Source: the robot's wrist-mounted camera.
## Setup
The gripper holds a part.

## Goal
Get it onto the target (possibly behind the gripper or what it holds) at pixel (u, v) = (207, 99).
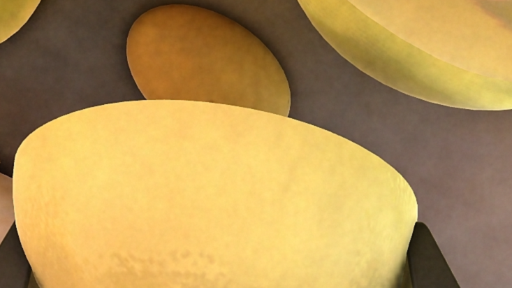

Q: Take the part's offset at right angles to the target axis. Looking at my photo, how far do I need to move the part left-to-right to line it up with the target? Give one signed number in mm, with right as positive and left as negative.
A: -5 mm
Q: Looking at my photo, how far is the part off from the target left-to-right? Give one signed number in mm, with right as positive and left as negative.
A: +5 mm
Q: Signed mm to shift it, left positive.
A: 5 mm
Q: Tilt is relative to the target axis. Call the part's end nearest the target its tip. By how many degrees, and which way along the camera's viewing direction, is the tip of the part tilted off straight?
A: 29° toward the camera
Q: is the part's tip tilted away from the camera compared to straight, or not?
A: no
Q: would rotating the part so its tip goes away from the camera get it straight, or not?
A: yes
